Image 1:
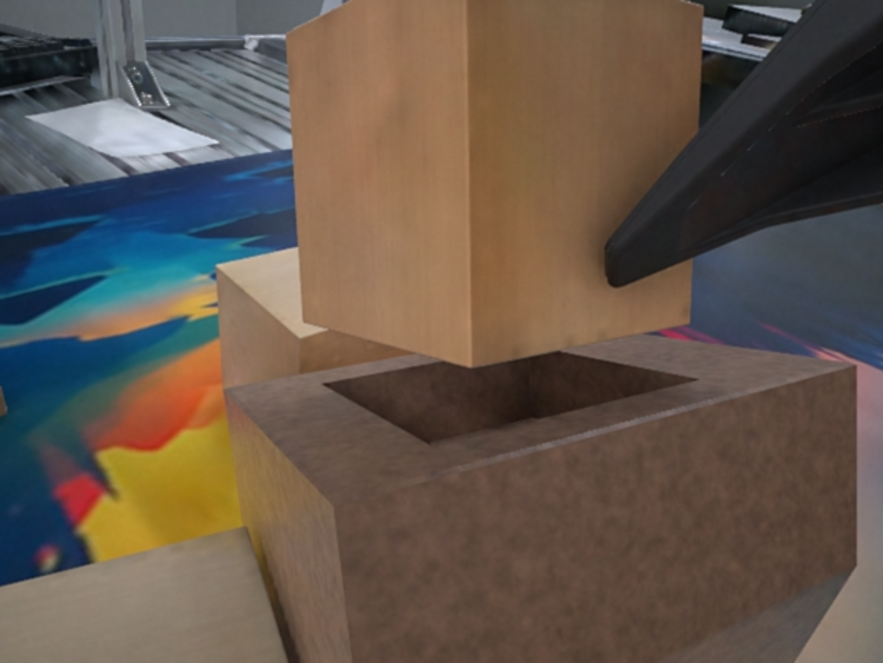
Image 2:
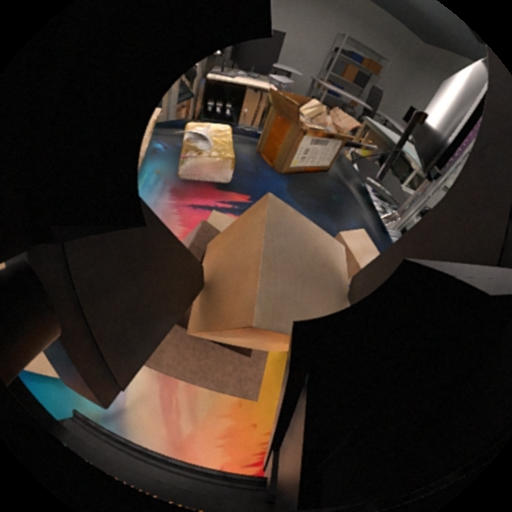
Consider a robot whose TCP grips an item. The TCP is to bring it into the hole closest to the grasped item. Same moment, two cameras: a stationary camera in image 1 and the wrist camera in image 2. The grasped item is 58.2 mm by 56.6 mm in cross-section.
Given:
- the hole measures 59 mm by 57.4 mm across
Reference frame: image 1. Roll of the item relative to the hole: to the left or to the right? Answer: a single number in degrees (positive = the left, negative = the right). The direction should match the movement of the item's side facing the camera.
-10
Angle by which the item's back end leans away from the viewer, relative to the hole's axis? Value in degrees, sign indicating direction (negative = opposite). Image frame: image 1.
-1
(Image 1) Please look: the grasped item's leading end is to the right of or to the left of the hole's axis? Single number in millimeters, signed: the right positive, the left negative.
0.0
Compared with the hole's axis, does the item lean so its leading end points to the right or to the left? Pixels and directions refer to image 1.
Left
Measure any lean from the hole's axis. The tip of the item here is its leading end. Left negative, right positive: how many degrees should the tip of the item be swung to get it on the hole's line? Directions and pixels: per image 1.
4°
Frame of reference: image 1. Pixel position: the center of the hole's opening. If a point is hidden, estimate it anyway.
x=492, y=381
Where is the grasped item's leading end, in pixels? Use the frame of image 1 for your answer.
x=487, y=323
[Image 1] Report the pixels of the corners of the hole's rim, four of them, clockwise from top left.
x=320, y=383, x=527, y=344, x=701, y=379, x=431, y=445
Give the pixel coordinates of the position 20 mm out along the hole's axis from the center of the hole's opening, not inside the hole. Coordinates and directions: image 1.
x=484, y=287
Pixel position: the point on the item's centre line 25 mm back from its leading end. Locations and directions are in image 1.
x=486, y=201
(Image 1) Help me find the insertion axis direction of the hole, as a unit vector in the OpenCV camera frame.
[0.09, 0.98, 0.15]
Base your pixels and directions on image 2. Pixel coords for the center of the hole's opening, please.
x=227, y=303
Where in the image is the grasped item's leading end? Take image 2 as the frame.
x=239, y=300
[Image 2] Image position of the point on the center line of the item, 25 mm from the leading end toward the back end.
x=264, y=291
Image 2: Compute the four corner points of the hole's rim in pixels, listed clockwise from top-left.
x=206, y=246, x=266, y=288, x=250, y=358, x=173, y=323
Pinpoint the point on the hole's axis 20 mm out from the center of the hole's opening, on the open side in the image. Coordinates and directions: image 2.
x=246, y=297
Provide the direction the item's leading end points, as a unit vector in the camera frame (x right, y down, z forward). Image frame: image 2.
[-0.60, 0.34, 0.72]
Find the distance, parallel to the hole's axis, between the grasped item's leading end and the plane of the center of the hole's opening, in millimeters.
12.4 mm
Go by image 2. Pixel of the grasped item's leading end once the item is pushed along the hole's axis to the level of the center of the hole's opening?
x=228, y=303
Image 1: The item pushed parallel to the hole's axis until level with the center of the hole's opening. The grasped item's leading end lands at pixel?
x=492, y=381
